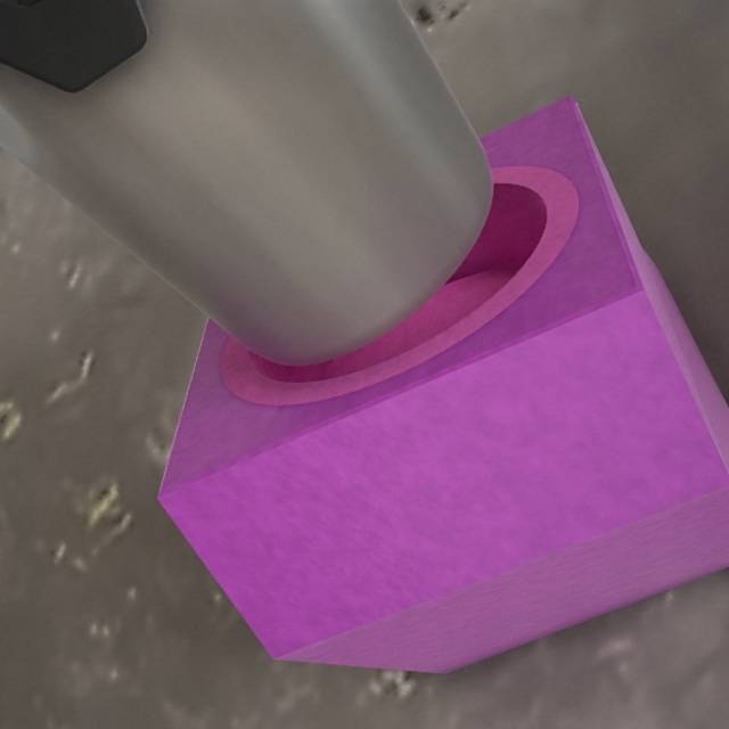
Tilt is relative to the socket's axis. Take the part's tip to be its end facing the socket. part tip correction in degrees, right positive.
-9.5

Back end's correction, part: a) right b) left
a

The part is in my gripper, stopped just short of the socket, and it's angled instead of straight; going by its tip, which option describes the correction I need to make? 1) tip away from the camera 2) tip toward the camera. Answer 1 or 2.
2

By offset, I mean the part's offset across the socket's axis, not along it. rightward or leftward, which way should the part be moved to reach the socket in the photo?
rightward

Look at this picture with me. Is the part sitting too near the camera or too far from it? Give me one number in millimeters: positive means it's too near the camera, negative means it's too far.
+7.3 mm

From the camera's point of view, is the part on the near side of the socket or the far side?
The near side.
